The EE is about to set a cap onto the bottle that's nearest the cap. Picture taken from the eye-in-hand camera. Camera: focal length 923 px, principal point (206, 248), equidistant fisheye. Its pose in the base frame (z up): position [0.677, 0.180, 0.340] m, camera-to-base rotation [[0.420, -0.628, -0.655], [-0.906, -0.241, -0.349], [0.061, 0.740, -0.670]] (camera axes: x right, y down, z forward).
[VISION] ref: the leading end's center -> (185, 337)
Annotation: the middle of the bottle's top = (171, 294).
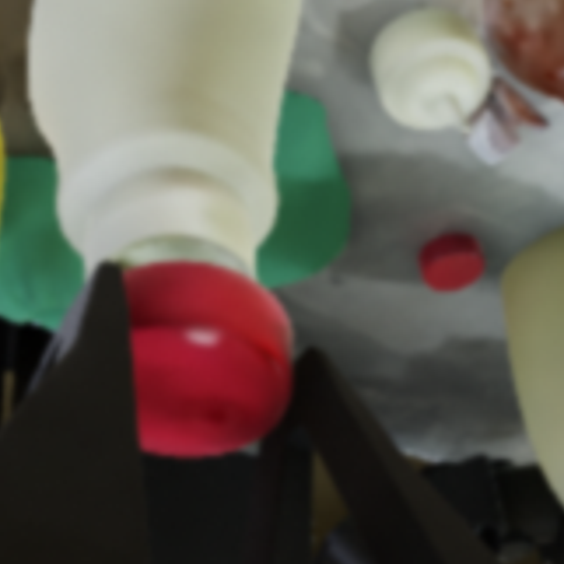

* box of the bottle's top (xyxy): [85, 235, 256, 344]
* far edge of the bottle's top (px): (174, 344)
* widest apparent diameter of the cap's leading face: 212 px
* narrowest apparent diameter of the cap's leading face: 142 px
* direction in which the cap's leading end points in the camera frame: [0.04, -0.67, 0.74]
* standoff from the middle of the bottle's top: 13.7 mm
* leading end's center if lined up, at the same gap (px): (174, 351)
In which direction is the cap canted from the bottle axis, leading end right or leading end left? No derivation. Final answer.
right
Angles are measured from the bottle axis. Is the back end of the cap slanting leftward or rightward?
It slants leftward.
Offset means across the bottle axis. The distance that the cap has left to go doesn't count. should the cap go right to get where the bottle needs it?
no
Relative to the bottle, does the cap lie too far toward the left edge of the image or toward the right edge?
It lies too far toward the right edge.
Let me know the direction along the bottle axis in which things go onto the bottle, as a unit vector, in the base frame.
[0.00, 0.00, -1.00]
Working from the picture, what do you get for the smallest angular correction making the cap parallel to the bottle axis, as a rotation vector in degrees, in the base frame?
[7, -3, 0]
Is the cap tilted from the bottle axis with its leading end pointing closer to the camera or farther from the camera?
farther
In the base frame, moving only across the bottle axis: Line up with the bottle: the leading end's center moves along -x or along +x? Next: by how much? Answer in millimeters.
-x, 4.7 mm
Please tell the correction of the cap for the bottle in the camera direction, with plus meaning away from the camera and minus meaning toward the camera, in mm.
+4.2 mm
